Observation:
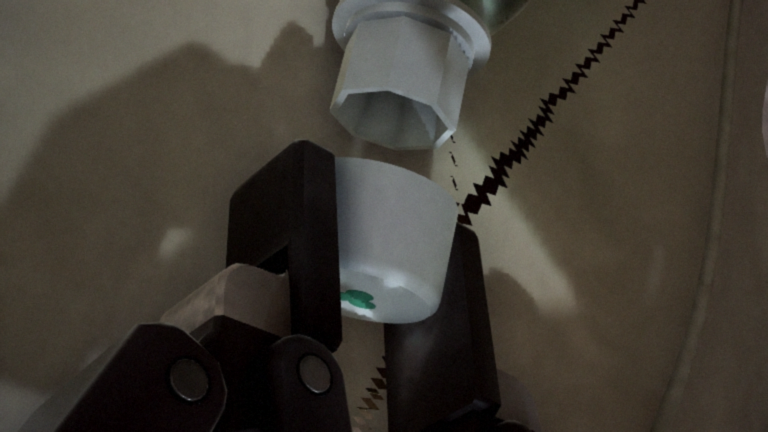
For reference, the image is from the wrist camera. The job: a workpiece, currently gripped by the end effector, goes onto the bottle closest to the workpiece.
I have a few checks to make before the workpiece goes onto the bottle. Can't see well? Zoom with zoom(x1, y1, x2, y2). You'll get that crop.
zoom(210, 30, 580, 400)
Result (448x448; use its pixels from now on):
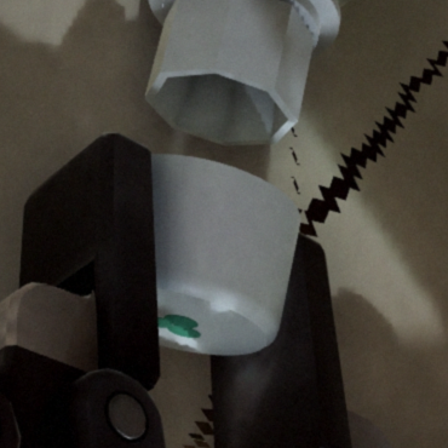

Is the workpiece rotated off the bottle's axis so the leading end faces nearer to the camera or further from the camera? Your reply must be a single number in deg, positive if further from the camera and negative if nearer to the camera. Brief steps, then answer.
If it were straight, the workpiece would be seen about 67° from end-on
It's seen about 67° from end-on
Its rear end leans 67 - 67 = 0°
Final answer: 0

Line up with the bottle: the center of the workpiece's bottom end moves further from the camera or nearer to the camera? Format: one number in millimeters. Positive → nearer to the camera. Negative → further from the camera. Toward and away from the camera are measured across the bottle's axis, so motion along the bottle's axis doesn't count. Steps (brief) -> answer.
Leading end at (201, 203), bottle at (219, 109)
Gap along the axis ≈ 17.4 mm
Pushed straight on, it lands at (225, 103)
Its miss has a component of 7.6 px nearer to the camera
Scale that way ≈ 3.08 px/mm
Offset = 7.6 / 3.08 = 2.5 mm
Final answer: -2.5
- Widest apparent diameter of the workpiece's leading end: 201 px
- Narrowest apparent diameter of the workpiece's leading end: 80 px
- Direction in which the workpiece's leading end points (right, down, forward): [0.21, -0.90, 0.38]
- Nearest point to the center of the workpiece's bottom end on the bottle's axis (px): (196, 208)
